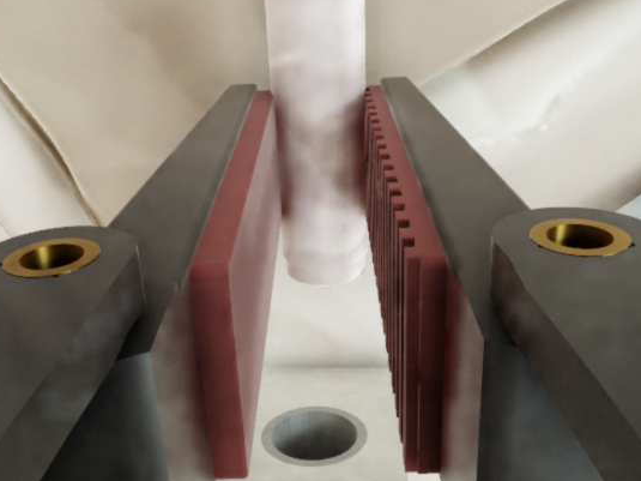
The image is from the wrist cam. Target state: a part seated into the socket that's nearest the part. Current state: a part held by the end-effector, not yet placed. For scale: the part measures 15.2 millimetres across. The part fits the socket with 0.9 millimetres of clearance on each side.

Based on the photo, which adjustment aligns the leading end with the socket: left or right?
left
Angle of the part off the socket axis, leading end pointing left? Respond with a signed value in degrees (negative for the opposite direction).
0
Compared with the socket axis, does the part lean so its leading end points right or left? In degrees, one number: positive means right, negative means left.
0
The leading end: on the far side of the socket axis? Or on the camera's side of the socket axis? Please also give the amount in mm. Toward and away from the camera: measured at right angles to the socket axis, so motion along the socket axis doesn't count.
0.3 mm to the camera's side
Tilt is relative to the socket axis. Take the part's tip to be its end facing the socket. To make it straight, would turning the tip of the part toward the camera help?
Yes
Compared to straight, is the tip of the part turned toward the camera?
No
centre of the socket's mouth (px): (314, 434)
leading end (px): (325, 268)
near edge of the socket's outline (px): (314, 460)
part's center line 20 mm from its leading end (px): (321, 161)
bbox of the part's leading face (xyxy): [286, 251, 364, 286]
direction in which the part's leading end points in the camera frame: [0.05, 0.90, 0.43]
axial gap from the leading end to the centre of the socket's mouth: 34.7 mm
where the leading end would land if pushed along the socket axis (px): (331, 434)
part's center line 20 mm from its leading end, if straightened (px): (322, 158)
